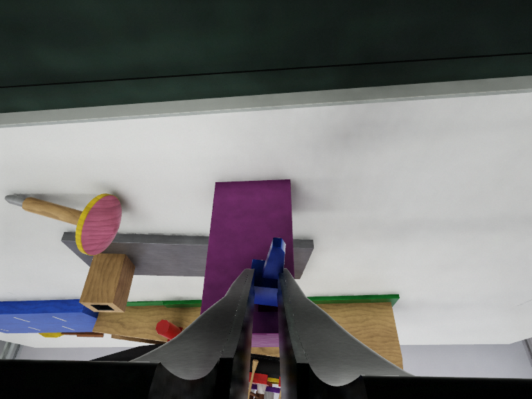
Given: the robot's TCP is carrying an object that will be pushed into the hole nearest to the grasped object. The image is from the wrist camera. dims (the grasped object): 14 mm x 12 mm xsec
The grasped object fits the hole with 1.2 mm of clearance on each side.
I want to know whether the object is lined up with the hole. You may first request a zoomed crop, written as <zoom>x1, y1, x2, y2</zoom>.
<zoom>200, 220, 300, 320</zoom>
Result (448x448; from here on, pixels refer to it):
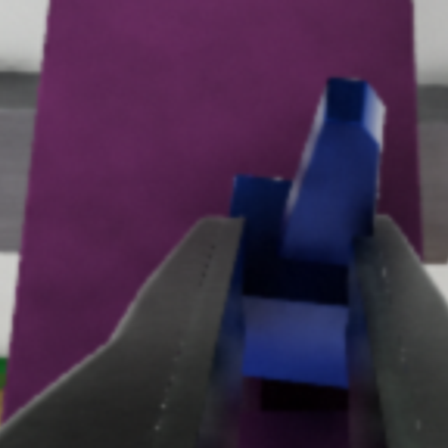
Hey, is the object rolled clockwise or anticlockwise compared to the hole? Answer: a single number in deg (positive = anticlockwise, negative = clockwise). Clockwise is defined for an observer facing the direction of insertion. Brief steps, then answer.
Across its leading end, its midline runs from (239, 320) to (365, 335)
Matched to the hole, that would run from (239, 327) to (366, 327)
So it's rolled about 7° clockwise
=> -7
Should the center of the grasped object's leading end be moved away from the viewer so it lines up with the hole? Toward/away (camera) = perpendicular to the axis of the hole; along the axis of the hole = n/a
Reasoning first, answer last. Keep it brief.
Leading end at (302, 327), hole at (306, 343)
Gap along the axis ≈ 0.7 mm
Pushed straight in, it lands at (302, 329)
Its miss has a component of 14.8 px away from the viewer
Scale that way ≈ 9.04 px/mm
Offset = 14.8 / 9.04 = 1.6 mm
=> no
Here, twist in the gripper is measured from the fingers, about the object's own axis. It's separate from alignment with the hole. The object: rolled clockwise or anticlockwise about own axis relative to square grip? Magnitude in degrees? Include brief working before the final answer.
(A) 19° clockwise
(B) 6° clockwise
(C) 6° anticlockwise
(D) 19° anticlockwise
Across its leading end, its midline runs from (239, 320) to (365, 335)
Square in the fingers, that would run from (239, 326) to (366, 328)
So it's rolled about 6° clockwise
=> B
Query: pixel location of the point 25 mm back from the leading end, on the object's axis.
(299, 247)
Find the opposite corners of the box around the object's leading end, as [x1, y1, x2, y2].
[231, 267, 370, 390]
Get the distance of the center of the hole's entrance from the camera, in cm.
16.6 cm
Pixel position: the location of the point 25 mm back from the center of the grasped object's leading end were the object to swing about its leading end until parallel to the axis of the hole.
(283, 250)
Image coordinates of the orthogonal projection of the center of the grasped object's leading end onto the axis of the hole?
(305, 342)
